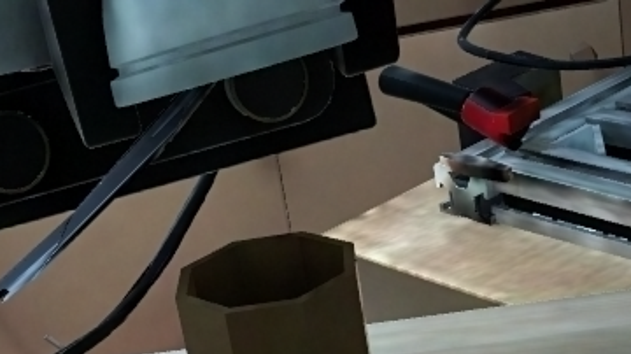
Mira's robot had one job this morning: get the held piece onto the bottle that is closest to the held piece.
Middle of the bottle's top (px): (266, 270)
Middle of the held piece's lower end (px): (236, 73)
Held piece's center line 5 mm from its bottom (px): (225, 32)
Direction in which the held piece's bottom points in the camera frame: [0.28, 0.95, 0.15]
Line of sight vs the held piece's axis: 89 deg
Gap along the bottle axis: 26.6 mm
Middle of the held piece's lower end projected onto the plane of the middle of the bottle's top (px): (272, 274)
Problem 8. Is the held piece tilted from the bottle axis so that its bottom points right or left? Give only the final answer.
Right
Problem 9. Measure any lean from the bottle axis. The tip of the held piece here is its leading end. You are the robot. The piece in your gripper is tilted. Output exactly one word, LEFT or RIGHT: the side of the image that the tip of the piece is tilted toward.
RIGHT
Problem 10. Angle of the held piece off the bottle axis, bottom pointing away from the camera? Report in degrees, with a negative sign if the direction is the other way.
-14
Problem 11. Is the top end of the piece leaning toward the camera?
No
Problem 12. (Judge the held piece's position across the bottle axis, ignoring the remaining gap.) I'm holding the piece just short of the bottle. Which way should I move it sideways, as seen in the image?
Left.
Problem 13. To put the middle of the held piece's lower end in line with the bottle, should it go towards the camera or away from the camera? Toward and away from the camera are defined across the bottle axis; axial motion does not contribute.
Away
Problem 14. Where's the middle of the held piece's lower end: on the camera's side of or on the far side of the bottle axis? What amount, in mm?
1.7 mm to the camera's side
